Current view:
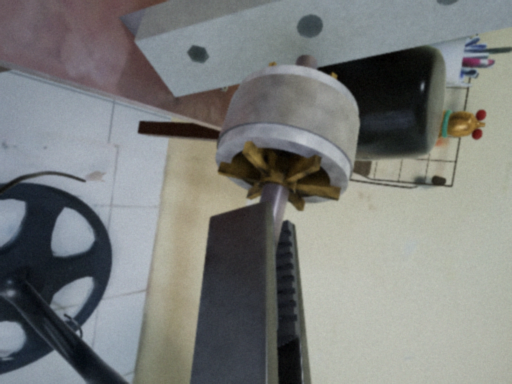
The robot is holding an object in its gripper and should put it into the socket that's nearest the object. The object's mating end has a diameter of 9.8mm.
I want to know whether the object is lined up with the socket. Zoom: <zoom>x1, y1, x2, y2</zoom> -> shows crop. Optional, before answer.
<zoom>200, 0, 390, 190</zoom>
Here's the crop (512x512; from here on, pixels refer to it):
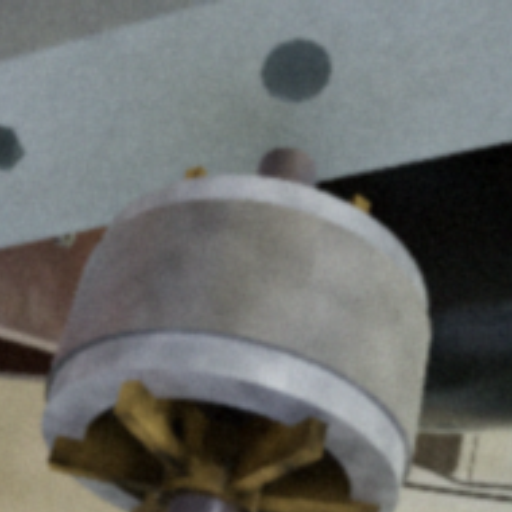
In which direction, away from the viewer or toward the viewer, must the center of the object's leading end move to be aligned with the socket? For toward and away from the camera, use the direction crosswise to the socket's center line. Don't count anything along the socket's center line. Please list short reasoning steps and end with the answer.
Leading end at [287, 171], socket at [296, 72]
Gap along the axis ≈ 32.3 mm
Pushed straight in, it lands at [286, 49]
Its miss has a component of 24.0 px toward the viewer
Scale that way ≈ 5.05 px/mm
Offset = 24.0 / 5.05 = 4.8 mm
So: away
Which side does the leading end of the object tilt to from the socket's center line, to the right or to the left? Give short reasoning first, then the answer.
Leading end at [287, 171]
50 mm back along its center line: [224, 430]
If it were straight, that would be at [290, 421]
The difference has a component of 66.4 px to the left
At about 7.16 px/mm, that's 66.4 / 7.16 = 9.3 mm
Its back end leans asin(9.3 / 50) = 11° that way, so its leading end points to the right
So: right
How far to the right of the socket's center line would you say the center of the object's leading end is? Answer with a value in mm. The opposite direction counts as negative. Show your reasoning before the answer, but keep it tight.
Leading end at [287, 171], socket at [296, 72]
Gap along the axis ≈ 32.3 mm
Pushed straight in, it lands at [286, 49]
Its miss has a component of 9.3 px to the left
Scale that way ≈ 5.5 px/mm
Offset = 9.3 / 5.5 = 1.7 mm
So: -1.7
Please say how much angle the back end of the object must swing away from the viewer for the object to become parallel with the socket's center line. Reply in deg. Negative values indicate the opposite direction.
-4
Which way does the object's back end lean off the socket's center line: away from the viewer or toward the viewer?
away
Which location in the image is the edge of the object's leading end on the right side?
[318, 172]
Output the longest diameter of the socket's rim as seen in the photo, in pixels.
72
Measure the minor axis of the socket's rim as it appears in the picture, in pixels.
63
